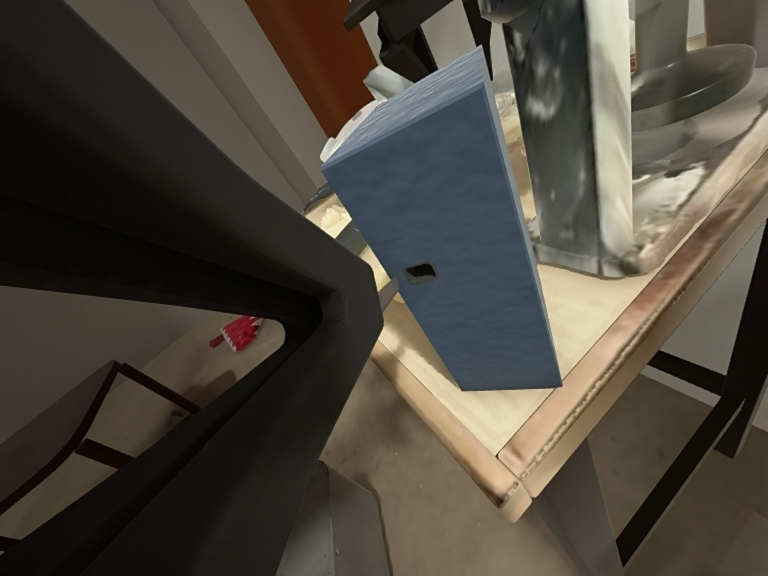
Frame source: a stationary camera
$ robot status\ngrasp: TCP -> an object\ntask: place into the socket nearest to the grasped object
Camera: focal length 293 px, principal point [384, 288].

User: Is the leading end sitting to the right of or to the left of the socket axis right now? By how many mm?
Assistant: left, 6.2 mm

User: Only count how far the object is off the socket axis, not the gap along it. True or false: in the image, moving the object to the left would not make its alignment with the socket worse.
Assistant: False

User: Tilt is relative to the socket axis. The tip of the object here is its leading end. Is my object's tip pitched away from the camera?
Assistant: Yes.

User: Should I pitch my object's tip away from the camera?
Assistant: No.

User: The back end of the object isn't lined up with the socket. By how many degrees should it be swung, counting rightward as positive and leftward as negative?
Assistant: +10.3°

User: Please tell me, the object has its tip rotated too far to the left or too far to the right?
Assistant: Too far to the right.

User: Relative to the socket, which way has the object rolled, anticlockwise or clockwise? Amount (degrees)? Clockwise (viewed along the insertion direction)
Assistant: clockwise, 0.1°

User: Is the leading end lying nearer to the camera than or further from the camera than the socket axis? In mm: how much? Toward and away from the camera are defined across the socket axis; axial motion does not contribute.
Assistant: further, 1.9 mm

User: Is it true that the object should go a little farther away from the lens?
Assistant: No
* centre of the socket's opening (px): [420, 273]
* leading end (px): [397, 275]
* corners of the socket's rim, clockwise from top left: [403, 269], [429, 262], [438, 278], [412, 284]
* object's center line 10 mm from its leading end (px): [384, 294]
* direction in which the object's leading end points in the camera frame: [0.38, -0.53, 0.76]
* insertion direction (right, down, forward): [0.22, -0.69, 0.69]
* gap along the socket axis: 0.9 mm
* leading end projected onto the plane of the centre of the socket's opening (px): [398, 273]
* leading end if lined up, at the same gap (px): [420, 275]
